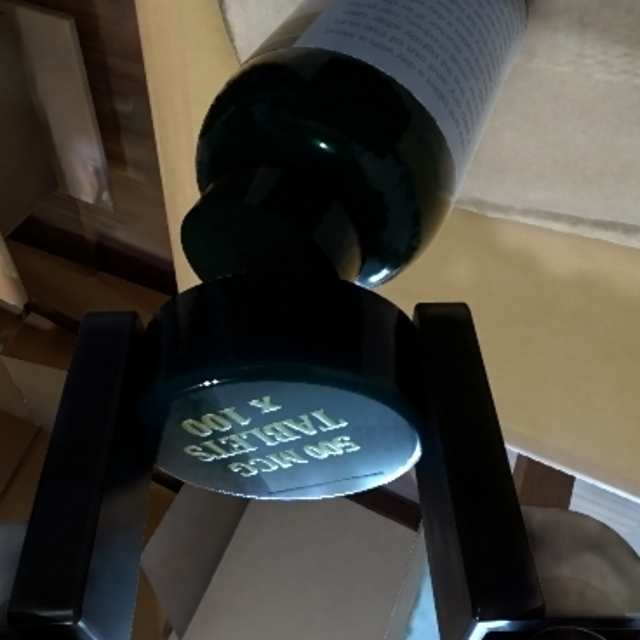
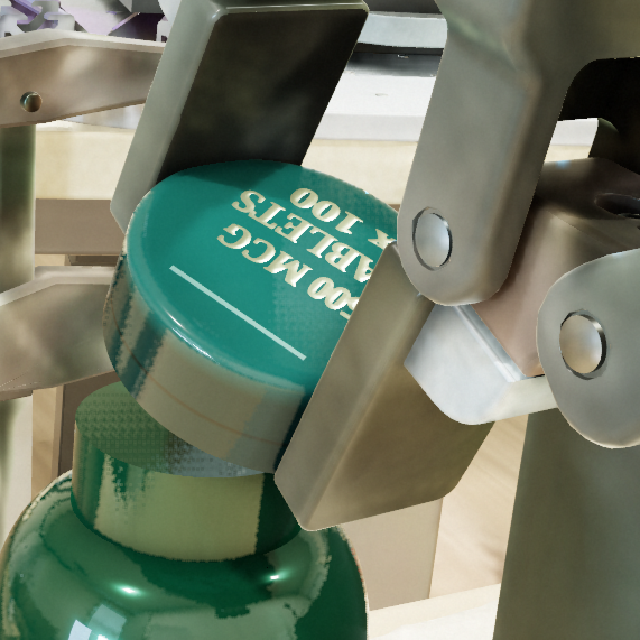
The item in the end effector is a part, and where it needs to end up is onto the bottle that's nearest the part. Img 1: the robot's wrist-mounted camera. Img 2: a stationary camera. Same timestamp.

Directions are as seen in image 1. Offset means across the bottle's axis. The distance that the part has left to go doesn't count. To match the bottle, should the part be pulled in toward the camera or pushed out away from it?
Pushed out
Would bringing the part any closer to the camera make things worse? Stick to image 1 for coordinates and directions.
Yes
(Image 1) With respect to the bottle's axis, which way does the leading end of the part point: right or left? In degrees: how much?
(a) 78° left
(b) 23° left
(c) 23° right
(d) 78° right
b
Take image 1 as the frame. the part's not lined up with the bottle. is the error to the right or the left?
to the right
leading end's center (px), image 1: (282, 353)
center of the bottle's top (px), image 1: (258, 270)
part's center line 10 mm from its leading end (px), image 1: (280, 418)
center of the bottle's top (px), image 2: (195, 422)
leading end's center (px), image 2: (265, 349)
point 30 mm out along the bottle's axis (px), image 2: (214, 196)
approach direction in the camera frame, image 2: [-0.08, 0.95, 0.29]
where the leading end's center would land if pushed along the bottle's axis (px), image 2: (254, 456)
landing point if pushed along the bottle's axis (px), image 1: (320, 284)
